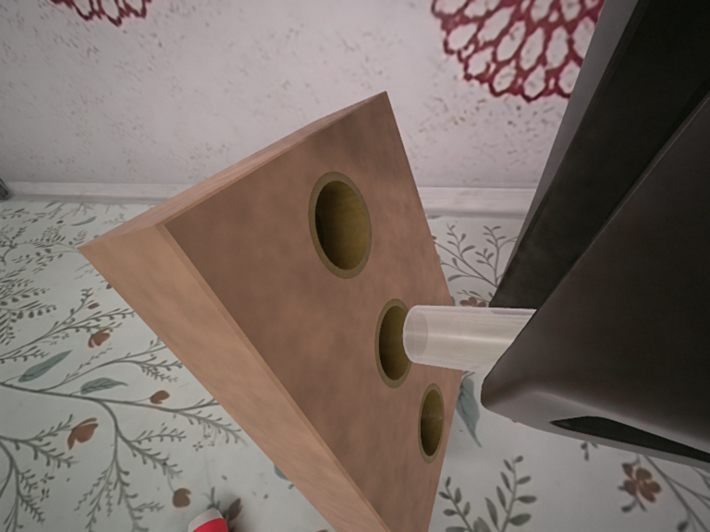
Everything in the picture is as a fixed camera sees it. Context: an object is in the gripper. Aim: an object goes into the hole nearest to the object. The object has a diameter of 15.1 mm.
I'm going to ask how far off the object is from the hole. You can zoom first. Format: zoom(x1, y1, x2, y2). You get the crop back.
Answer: zoom(330, 210, 560, 440)
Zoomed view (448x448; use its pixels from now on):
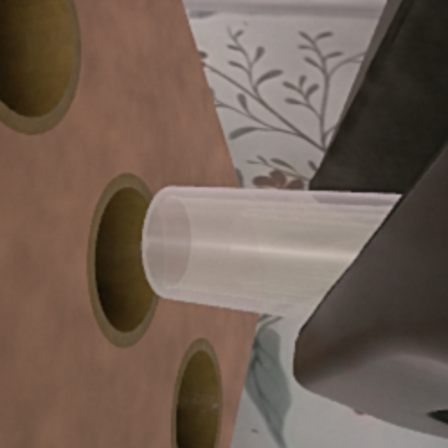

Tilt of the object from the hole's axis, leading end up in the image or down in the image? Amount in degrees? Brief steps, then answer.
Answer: Leading end at (169, 241)
20 mm back along its center line: (321, 254)
If it were straight, that would be at (325, 248)
The difference has a component of 6.8 px down in the image
At about 8.6 px/mm, that's 6.8 / 8.6 = 0.8 mm
Its tail end leans asin(0.8 / 20) = 2° that way, so its leading end points up in the image
So: up, 2 degrees

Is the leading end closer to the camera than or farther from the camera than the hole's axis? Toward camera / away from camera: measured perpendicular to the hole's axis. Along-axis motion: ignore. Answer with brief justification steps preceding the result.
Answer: Leading end at (169, 241), hole at (129, 258)
Gap along the axis ≈ 2.2 mm
Pushed straight in, it lands at (155, 240)
Its miss has a component of 25.2 px farther from the camera
Scale that way ≈ 3.23 px/mm
Offset = 25.2 / 3.23 = 7.8 mm
So: farther

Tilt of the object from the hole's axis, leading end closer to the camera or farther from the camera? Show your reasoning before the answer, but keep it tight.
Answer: Leading end at (169, 241)
20 mm back along its center line: (321, 254)
If it were straight, that would be at (325, 248)
The difference has a component of 3.3 px closer to the camera
At about 1.7 px/mm, that's 3.3 / 1.7 = 1.9 mm
Its tail end leans asin(1.9 / 20) = 5° that way, so its leading end points farther from the camera
So: farther

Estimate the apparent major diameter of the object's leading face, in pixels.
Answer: 112 px

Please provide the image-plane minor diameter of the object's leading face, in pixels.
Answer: 54 px

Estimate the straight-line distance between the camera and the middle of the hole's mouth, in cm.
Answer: 8.4 cm

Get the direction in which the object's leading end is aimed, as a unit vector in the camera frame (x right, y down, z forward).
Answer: [-0.77, 0.05, 0.63]

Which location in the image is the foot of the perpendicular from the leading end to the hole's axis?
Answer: (145, 259)
